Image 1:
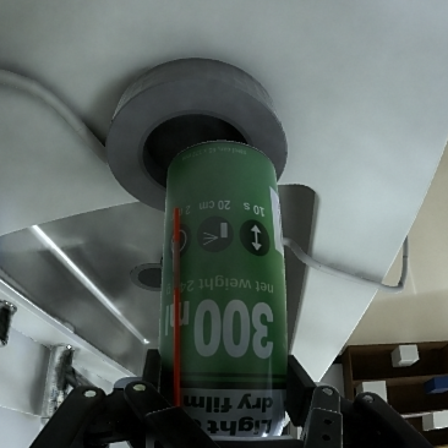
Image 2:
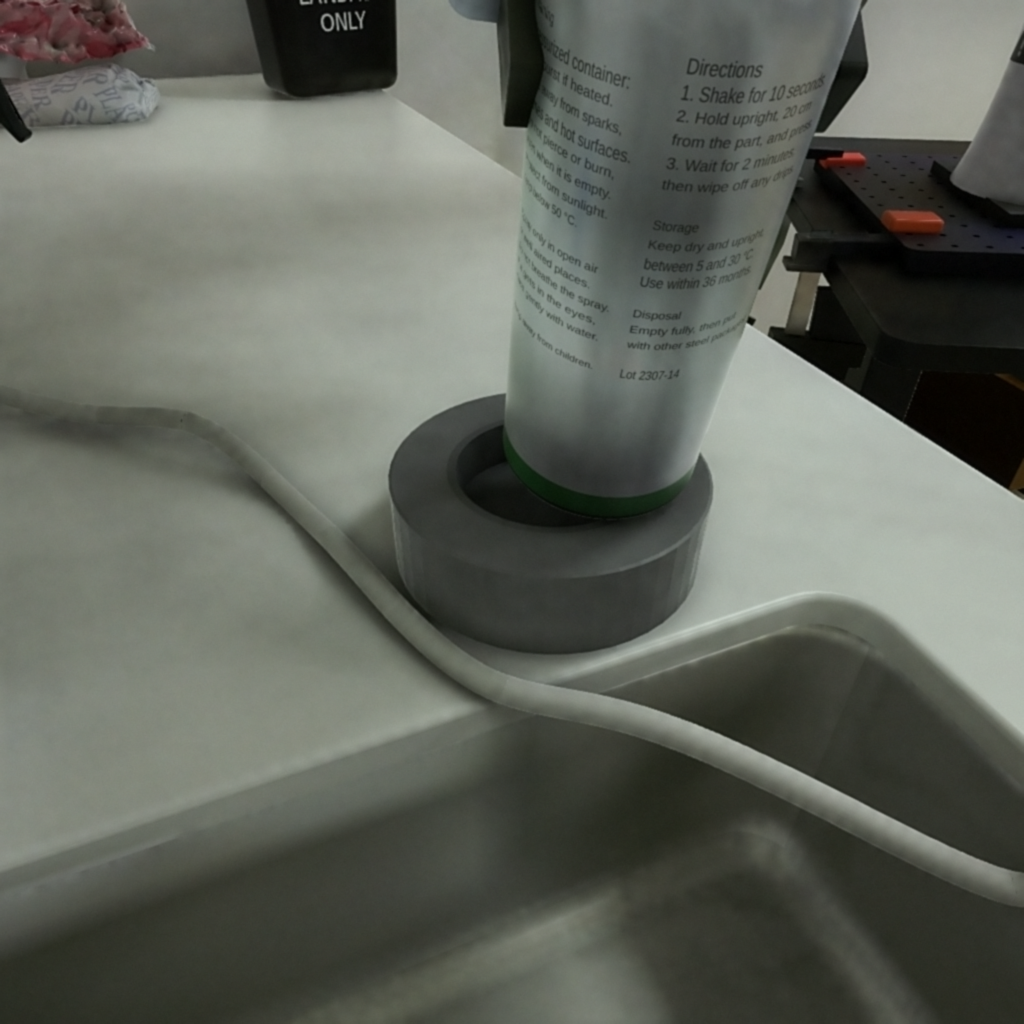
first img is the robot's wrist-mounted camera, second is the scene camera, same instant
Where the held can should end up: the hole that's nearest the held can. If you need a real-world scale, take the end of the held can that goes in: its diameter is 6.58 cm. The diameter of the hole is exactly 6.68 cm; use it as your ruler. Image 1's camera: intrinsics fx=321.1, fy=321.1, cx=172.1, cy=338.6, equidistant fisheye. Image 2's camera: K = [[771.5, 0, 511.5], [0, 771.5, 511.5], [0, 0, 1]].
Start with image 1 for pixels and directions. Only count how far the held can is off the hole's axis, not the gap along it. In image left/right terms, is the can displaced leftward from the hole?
No
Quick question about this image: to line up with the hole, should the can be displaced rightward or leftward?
It should be displaced leftward.
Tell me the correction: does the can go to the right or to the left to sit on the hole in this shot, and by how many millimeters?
To the left, 15.3 millimeters
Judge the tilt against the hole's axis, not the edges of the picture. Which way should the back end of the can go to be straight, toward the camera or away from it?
Toward the camera, by 13°.
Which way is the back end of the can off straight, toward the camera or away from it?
Away from the camera, by 13°.
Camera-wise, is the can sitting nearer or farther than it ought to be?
farther
